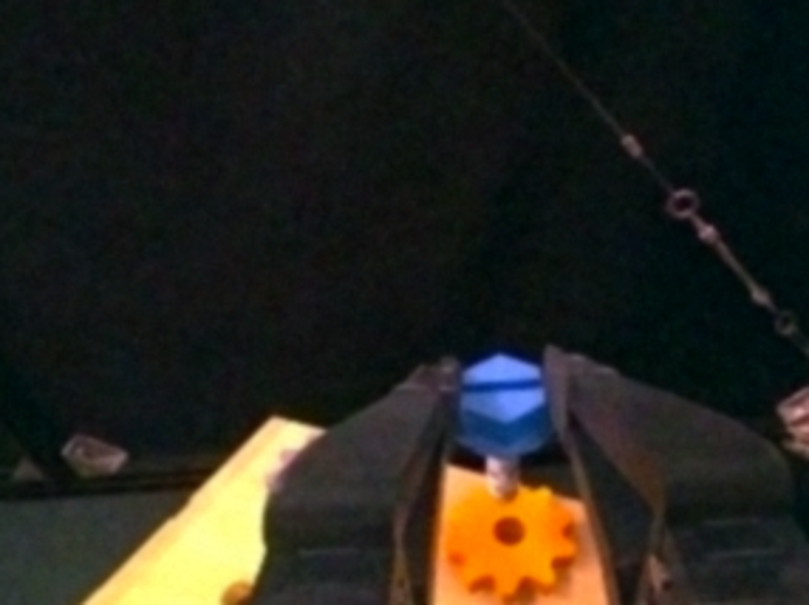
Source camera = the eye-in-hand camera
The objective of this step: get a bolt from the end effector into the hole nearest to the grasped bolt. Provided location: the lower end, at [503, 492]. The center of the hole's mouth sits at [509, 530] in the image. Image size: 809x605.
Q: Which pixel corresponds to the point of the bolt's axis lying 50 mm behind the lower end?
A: [503, 405]
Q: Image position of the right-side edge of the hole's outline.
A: [526, 529]
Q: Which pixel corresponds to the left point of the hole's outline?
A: [493, 530]
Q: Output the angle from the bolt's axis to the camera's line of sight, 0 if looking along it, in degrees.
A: 31°
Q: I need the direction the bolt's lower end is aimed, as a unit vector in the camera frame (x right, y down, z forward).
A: [0.02, 0.70, 0.72]
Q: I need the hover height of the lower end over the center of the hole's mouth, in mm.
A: 25.1 mm
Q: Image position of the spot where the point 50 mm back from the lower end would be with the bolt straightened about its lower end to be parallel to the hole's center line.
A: [498, 392]
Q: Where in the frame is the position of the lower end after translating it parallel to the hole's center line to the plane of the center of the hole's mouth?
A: [505, 530]
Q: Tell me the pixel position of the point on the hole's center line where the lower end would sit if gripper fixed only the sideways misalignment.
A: [508, 491]
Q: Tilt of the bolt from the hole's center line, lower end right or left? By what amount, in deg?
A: left, 1°
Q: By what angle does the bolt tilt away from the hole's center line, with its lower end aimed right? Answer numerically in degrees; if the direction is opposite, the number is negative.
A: -1
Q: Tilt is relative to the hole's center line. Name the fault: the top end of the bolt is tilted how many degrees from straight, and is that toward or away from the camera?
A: 7 degrees toward the camera
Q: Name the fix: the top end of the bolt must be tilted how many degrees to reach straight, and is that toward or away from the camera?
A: 7 degrees away from the camera
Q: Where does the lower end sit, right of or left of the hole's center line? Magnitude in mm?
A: left, 1.9 mm
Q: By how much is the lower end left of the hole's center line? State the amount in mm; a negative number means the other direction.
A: +1.9
